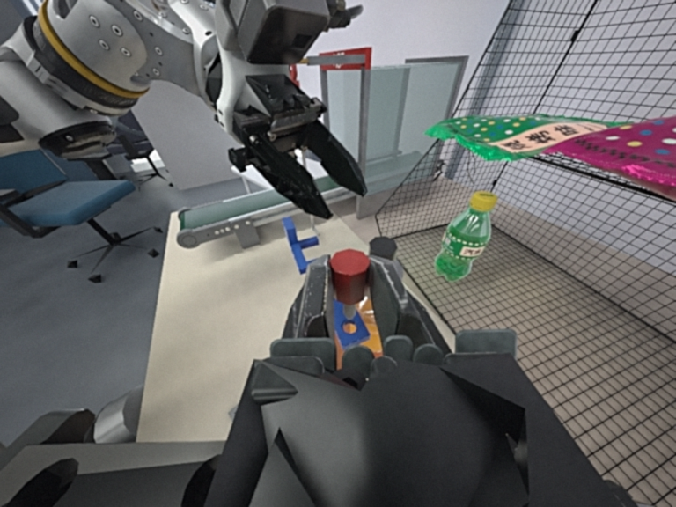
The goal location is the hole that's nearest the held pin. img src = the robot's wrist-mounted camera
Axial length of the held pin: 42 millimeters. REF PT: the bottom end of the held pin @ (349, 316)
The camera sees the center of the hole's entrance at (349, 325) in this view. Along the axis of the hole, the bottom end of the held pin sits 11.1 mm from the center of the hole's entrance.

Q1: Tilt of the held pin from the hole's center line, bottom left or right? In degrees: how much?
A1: 0°
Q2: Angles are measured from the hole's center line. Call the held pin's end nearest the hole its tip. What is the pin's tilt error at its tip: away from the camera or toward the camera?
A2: The tip is off by 5° toward the camera.
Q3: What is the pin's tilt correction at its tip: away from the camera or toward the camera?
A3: The tip needs 5° away from the camera.
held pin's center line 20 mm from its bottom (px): (349, 293)
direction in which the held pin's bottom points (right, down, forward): [0.03, 0.78, 0.62]
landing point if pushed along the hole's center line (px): (349, 325)
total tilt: 5°
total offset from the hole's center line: 0.02 cm
